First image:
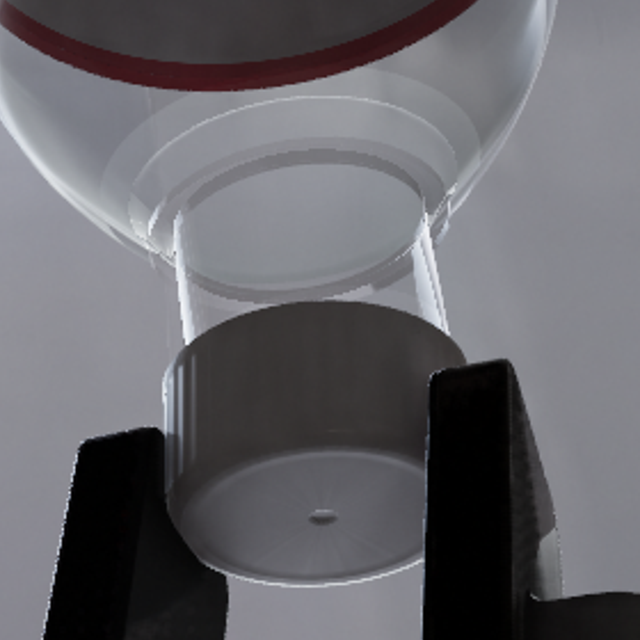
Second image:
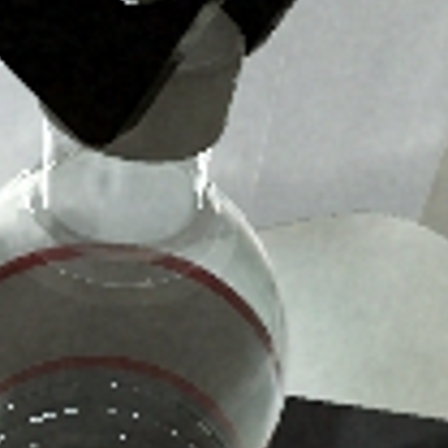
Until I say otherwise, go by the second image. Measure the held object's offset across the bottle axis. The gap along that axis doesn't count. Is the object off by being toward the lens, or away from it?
Away from the lens, 1 mm.
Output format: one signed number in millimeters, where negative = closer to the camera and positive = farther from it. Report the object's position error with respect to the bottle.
1
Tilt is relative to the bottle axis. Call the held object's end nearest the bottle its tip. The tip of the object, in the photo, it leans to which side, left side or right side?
left
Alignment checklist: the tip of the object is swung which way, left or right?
left
